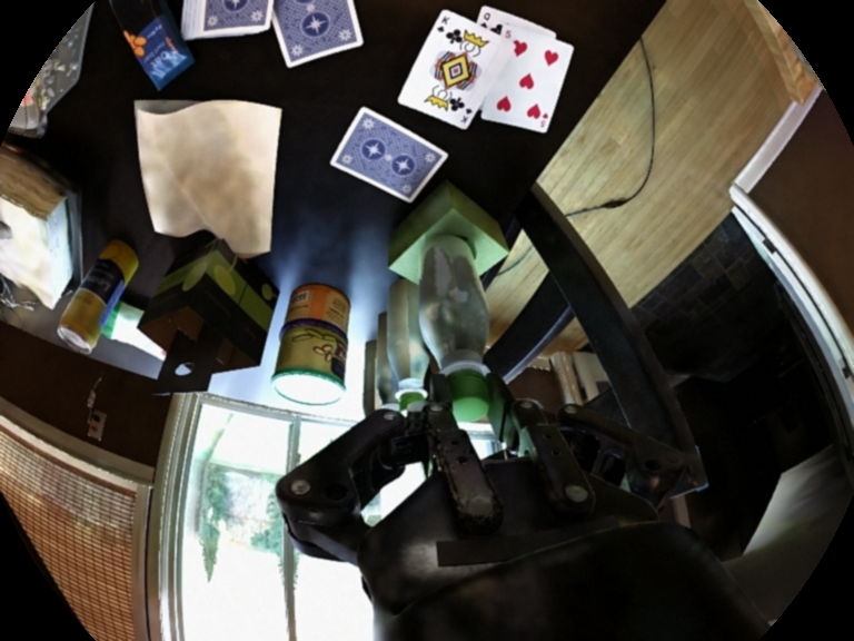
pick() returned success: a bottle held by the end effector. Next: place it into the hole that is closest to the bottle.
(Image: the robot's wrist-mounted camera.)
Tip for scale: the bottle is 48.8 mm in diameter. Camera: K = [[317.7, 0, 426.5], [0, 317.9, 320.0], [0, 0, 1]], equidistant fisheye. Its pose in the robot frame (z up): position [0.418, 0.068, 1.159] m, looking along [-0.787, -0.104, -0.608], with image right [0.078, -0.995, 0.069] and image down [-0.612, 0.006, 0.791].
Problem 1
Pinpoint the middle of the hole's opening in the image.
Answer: (450, 255)
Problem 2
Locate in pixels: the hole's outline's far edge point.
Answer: (453, 274)
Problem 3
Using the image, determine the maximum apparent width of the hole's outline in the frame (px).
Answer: 54 px
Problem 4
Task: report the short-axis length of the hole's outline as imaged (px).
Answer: 40 px
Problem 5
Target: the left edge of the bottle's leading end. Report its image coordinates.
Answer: (419, 264)
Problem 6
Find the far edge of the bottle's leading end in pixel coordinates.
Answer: (449, 282)
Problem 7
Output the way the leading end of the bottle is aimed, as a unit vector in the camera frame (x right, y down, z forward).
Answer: [-0.02, -0.62, 0.78]
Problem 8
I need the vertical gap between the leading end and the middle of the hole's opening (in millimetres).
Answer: 7.5 mm
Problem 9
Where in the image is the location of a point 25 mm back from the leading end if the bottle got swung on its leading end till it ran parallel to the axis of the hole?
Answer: (449, 279)
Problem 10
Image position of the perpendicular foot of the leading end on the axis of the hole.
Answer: (451, 260)
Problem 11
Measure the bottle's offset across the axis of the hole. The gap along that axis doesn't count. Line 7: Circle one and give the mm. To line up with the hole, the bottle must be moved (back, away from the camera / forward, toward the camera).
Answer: Back, away from the camera, 2.7 mm
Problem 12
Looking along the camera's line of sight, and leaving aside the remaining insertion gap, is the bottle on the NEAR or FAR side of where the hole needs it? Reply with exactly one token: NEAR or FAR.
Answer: NEAR
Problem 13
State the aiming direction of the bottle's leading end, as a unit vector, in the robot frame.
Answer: [-0.24, -0.06, -0.97]
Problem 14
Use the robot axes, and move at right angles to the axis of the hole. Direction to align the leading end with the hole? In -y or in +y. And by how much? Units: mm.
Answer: -y, 5.2 mm
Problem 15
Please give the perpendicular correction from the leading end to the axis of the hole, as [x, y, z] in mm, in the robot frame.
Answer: [-1.4, -5.2, 0.0]
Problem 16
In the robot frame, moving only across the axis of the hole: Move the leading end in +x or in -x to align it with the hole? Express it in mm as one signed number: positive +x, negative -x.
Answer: -1.4
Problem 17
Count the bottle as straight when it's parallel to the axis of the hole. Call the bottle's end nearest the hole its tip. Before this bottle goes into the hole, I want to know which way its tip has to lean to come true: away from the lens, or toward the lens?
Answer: Toward the lens
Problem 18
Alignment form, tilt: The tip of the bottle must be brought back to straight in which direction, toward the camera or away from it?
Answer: The tip must be brought back 14° toward the camera.
